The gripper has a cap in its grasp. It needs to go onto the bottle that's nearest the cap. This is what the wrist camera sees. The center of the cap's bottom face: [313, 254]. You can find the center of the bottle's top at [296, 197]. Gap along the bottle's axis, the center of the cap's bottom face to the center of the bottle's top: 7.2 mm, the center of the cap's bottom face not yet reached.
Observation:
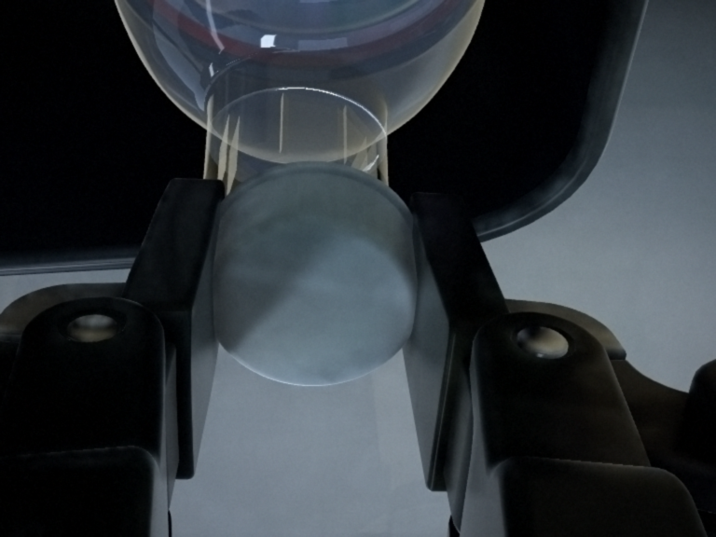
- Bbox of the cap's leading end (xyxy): [205, 160, 421, 336]
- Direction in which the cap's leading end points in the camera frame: [-0.03, -0.59, 0.81]
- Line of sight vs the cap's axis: 35°
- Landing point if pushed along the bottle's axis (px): [314, 209]
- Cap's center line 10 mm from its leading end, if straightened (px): [313, 321]
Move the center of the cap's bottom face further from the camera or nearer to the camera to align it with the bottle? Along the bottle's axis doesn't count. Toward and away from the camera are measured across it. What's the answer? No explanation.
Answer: Nearer
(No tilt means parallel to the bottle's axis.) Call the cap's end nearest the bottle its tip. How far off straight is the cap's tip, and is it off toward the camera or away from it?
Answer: 26°, away from the camera
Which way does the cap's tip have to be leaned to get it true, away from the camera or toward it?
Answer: Toward
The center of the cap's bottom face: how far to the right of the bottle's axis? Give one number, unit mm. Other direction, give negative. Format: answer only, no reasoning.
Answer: 2
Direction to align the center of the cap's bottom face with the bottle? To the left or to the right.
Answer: Left
